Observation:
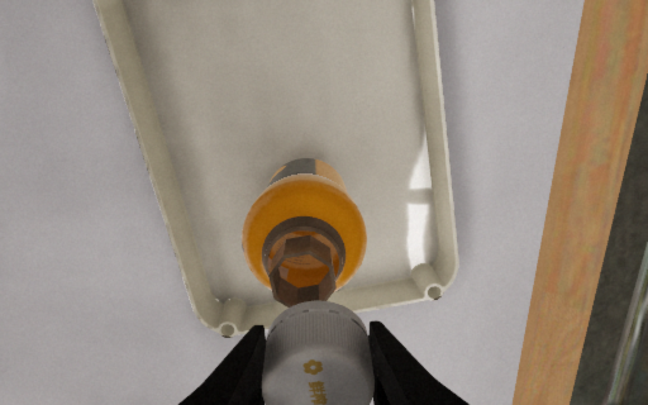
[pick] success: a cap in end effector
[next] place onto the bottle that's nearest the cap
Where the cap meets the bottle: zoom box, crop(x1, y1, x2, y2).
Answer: crop(200, 185, 420, 405)
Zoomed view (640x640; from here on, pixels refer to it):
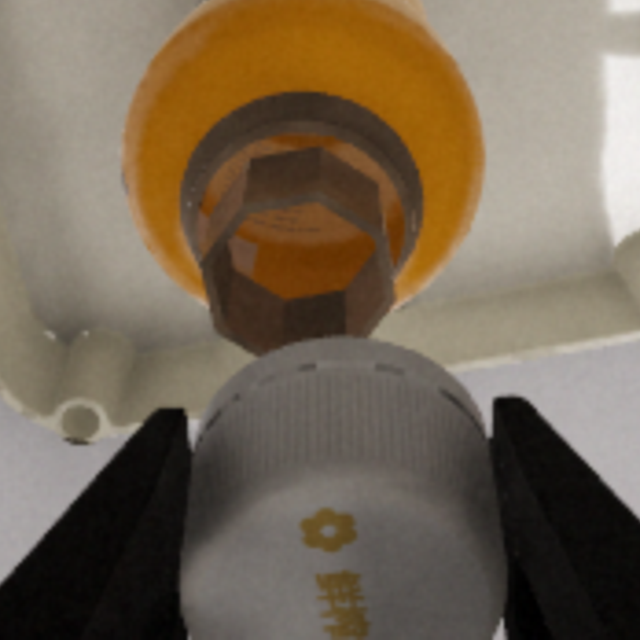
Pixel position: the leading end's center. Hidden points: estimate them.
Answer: (341, 454)
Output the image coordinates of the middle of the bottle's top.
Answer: (298, 282)
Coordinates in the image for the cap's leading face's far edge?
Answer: (339, 563)
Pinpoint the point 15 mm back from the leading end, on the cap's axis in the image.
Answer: (343, 571)
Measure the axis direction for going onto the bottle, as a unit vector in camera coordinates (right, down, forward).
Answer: [-0.03, -0.28, 0.96]
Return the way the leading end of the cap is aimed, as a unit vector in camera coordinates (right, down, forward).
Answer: [-0.03, -0.39, 0.92]
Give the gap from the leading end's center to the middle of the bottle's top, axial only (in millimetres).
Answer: 28 mm
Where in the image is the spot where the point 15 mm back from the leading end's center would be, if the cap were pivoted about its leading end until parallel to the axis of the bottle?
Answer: (343, 556)
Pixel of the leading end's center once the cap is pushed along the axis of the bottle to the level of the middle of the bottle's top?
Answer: (338, 319)
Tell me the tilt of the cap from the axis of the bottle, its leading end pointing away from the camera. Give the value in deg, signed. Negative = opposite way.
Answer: -7
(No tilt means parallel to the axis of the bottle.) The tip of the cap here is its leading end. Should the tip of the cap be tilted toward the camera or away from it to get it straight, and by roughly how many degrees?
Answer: Away from the camera, 7°
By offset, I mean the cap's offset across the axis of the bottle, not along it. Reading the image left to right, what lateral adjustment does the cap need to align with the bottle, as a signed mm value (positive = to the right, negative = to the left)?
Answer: -5 mm
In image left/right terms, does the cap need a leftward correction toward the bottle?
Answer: Yes
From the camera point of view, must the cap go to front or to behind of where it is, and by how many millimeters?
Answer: To front, 5 mm
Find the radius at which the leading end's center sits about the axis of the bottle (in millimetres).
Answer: 7 mm
